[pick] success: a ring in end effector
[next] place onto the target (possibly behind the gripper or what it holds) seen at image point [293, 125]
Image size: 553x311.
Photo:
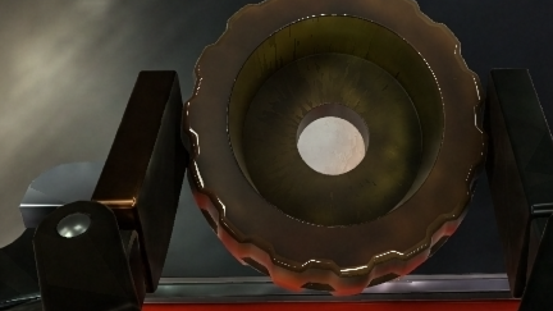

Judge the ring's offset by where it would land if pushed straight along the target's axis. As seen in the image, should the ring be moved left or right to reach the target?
Left
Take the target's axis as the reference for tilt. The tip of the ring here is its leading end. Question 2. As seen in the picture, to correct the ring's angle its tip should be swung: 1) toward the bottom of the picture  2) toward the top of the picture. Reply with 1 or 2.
2
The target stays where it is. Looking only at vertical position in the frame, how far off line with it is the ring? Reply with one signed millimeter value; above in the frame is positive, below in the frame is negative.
-7.1 mm
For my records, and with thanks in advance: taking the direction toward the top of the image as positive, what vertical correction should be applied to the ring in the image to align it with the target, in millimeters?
+7.1 mm
